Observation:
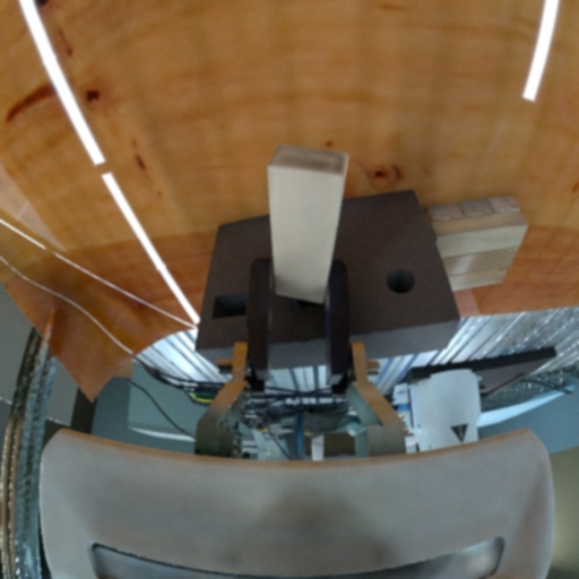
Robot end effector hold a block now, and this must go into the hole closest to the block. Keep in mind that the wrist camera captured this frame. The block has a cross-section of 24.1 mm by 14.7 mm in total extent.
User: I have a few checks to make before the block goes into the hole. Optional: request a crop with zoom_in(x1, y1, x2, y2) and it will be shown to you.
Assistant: zoom_in(170, 170, 370, 370)
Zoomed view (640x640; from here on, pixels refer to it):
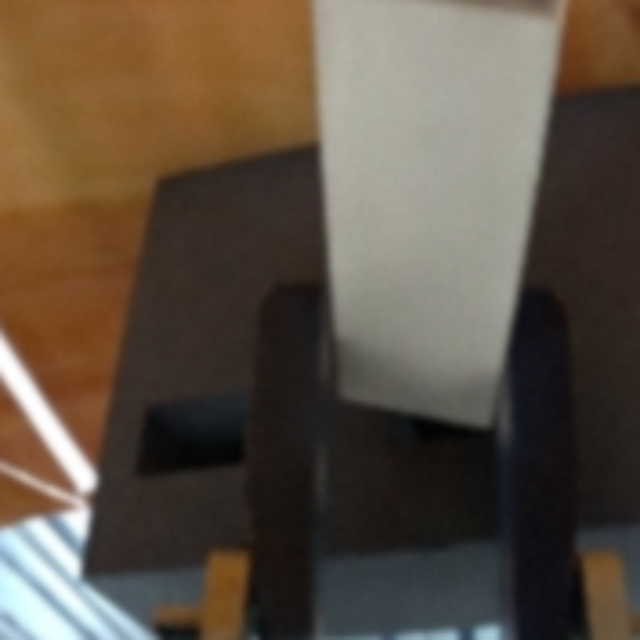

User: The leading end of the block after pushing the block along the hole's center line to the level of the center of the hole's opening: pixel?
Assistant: [436, 404]

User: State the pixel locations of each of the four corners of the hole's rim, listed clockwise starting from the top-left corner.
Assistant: [385, 368], [529, 347], [536, 426], [385, 446]

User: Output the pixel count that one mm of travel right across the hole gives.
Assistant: 6.1

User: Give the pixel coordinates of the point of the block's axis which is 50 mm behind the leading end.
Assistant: [437, 143]

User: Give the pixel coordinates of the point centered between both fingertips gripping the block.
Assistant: [417, 323]

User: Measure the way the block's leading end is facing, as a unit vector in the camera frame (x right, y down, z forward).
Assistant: [0.00, 0.54, 0.84]

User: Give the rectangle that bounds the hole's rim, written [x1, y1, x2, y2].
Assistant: [385, 347, 536, 446]

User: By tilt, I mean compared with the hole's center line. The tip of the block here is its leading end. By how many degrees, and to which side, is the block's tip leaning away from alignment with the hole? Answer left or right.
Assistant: 14 degrees, left

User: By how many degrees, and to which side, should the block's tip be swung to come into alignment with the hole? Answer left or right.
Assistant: 14 degrees, right

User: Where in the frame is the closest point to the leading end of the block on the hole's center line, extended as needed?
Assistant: [447, 368]

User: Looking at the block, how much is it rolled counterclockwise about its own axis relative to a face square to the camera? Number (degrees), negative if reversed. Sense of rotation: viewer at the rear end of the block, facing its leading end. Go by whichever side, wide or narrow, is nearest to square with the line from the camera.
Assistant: -9

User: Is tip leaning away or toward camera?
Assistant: away

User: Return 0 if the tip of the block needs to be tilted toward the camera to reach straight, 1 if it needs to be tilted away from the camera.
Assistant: 0

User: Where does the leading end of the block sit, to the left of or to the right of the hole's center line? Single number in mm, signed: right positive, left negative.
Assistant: -4

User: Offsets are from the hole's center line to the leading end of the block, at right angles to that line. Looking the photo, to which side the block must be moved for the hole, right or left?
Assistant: Right

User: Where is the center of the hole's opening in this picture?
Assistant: [458, 396]

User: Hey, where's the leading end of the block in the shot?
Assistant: [424, 376]

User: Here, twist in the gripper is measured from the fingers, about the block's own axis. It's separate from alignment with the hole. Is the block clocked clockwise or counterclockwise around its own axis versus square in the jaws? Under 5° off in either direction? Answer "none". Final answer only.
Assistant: Clockwise

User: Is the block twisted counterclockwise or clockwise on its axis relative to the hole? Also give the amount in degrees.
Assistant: Clockwise, 13°
